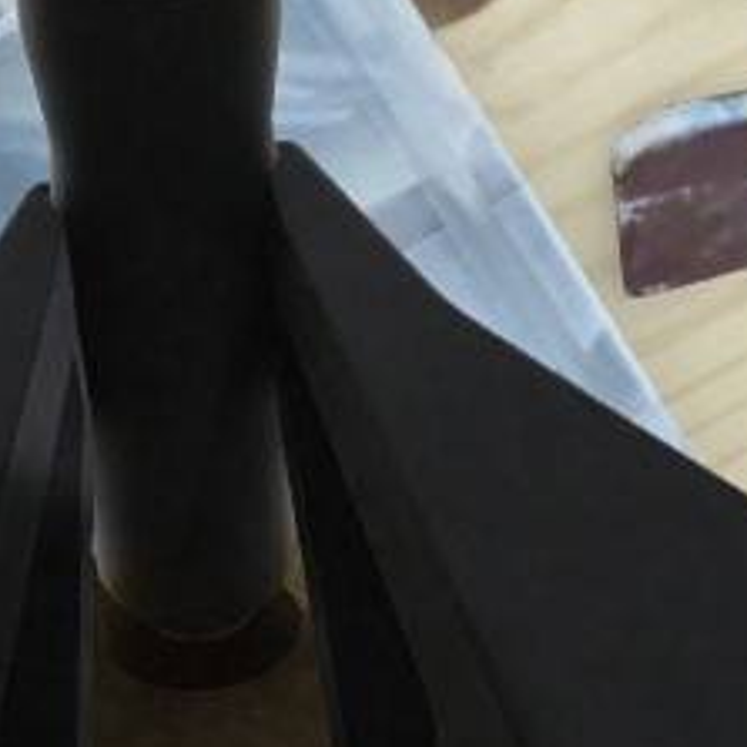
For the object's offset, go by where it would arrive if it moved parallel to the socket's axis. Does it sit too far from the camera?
Yes.

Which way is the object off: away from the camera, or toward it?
away

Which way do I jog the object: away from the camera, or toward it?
toward

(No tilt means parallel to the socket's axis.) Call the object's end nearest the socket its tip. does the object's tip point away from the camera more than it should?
yes
